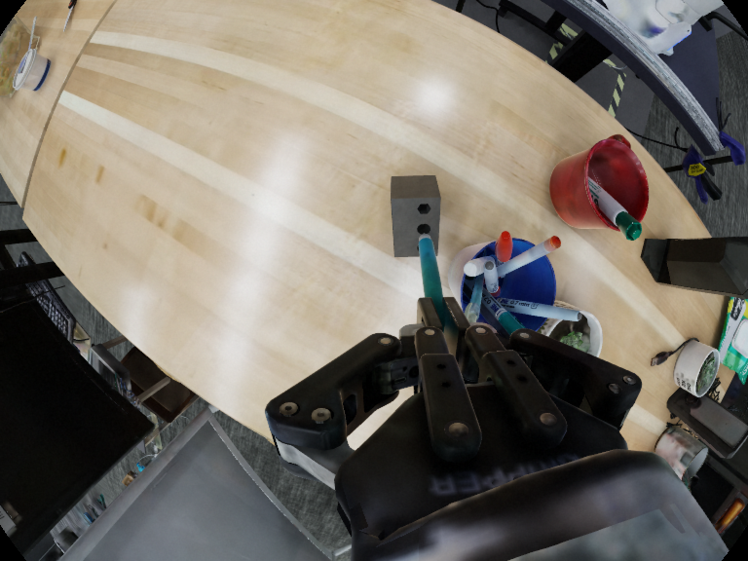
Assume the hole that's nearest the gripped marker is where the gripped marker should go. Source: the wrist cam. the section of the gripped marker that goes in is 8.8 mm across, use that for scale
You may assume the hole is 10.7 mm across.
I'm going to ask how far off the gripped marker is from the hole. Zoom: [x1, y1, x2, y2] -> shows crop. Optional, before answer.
[380, 180, 480, 280]
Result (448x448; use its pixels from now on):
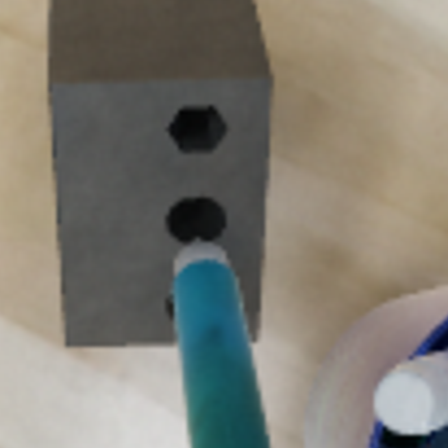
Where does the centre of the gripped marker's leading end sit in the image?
(197, 240)
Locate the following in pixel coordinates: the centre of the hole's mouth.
(196, 221)
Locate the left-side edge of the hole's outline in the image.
(166, 224)
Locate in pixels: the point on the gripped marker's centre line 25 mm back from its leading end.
(211, 323)
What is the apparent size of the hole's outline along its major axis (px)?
60
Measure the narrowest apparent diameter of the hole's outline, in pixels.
49
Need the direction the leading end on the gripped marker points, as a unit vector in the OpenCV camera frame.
[0.05, -0.63, 0.78]
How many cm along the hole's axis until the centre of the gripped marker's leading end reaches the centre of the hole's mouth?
1.0 cm
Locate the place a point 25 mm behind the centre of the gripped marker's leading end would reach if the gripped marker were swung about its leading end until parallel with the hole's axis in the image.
(208, 339)
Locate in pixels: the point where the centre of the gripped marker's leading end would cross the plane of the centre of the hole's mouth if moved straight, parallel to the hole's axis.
(193, 206)
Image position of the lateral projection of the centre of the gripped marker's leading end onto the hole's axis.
(200, 255)
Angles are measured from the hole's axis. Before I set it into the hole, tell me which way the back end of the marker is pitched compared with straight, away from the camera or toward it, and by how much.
Toward the camera by 6.9°
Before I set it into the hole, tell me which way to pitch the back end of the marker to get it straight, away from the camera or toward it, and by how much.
Away from the camera by 6.9°
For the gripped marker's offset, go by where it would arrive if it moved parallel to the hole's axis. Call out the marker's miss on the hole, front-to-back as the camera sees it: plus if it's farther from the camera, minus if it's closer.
-3 mm
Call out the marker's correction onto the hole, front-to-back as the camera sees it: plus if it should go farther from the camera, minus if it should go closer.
+3 mm
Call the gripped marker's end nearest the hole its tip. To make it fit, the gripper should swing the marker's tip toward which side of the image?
Right
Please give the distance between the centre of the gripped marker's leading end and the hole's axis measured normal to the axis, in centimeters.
0.3
